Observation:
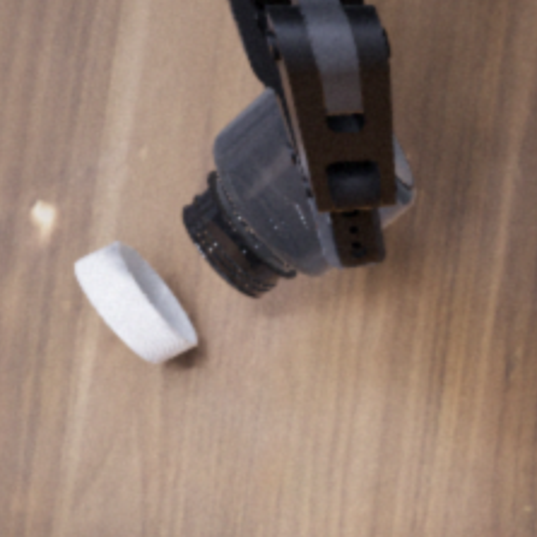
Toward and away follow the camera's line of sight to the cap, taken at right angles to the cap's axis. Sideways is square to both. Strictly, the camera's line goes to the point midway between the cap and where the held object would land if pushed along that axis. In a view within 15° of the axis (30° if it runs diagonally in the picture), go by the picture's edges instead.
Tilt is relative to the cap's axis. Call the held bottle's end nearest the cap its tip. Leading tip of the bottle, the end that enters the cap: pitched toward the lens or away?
Away
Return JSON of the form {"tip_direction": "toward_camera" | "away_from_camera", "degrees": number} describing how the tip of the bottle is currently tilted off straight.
{"tip_direction": "away_from_camera", "degrees": 16}
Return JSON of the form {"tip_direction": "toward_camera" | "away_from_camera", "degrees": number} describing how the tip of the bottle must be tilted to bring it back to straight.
{"tip_direction": "toward_camera", "degrees": 16}
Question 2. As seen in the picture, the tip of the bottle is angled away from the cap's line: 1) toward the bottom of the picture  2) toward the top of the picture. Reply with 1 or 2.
1
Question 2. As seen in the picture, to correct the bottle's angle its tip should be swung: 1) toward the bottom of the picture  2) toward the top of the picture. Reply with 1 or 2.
2
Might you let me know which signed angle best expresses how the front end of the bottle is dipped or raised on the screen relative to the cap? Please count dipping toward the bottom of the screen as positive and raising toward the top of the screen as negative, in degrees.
+9°
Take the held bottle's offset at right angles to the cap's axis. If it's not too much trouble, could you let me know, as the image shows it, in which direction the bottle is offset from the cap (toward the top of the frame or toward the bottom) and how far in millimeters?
Toward the top of the frame, 2.3 mm
